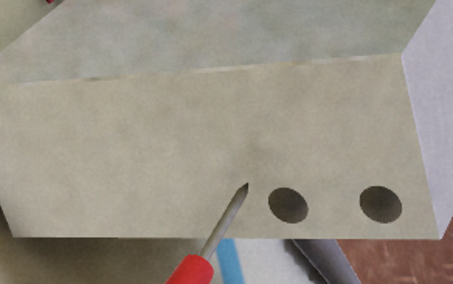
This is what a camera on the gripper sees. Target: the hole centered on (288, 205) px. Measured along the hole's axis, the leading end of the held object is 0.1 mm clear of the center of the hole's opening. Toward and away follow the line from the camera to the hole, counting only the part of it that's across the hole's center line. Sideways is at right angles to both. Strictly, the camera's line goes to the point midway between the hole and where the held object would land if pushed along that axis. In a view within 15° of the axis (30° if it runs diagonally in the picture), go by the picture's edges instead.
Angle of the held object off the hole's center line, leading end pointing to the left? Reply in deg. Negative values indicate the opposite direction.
4

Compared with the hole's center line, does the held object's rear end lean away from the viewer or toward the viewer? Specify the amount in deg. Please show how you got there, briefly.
If it were straight, the held object would be seen about 40° from end-on
It's seen about 47° from end-on
Its rear end leans 47 - 40 = 7° away from the viewer, so its leading end points toward the viewer
=> Away, 7°

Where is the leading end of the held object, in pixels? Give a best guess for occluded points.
[248, 181]

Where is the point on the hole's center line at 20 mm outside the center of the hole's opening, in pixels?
[244, 271]

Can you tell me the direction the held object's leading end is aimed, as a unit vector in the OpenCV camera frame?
[0.42, -0.63, 0.66]

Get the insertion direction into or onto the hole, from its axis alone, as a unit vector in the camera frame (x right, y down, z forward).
[0.43, -0.51, 0.74]

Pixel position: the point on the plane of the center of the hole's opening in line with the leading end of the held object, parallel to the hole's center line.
[248, 181]

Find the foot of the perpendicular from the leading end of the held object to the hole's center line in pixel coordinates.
[287, 205]

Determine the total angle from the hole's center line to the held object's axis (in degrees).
8°
